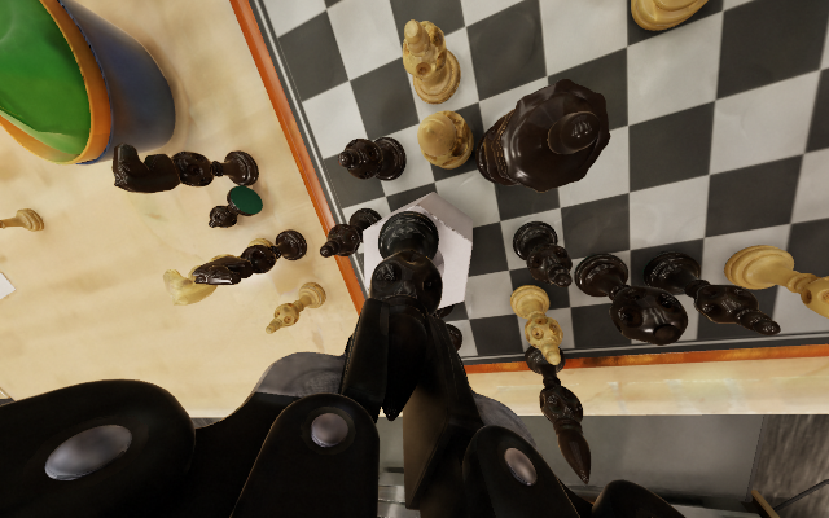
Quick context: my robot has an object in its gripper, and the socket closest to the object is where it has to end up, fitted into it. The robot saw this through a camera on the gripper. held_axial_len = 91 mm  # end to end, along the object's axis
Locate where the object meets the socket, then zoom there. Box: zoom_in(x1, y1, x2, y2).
zoom_in(130, 120, 490, 480)
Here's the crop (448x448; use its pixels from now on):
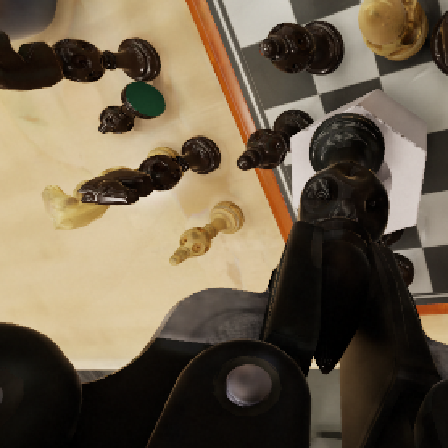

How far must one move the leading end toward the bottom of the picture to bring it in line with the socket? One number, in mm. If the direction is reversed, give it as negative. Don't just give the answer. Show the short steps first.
Leading end at (348, 148), socket at (353, 181)
Gap along the axis ≈ 4.9 mm
Pushed straight in, it lands at (350, 144)
Its miss has a component of 36.9 px toward the top of the picture
Scale that way ≈ 2.09 px/mm
Offset = 36.9 / 2.09 = 17.7 mm
So: 17.7

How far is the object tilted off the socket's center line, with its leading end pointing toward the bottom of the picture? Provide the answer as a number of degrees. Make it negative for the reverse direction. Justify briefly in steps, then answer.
Leading end at (348, 148)
50 mm back along its center line: (342, 218)
If it were straight, that would be at (306, 200)
The difference has a component of 16.5 px toward the bottom of the picture
At about 3.19 px/mm, that's 16.5 / 3.19 = 5.2 mm
Its back end leans asin(5.2 / 50) = 6° that way, so its leading end points toward the top of the picture
So: -6

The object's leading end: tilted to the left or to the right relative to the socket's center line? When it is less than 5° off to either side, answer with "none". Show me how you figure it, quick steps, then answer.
Leading end at (348, 148)
50 mm back along its center line: (342, 218)
If it were straight, that would be at (306, 200)
The difference has a component of 34.4 px to the right
At about 3.48 px/mm, that's 34.4 / 3.48 = 9.9 mm
Its back end leans asin(9.9 / 50) = 11° that way, so its leading end points to the left
So: left
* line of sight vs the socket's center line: 26°
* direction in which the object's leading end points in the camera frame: [0.01, -0.47, 0.89]
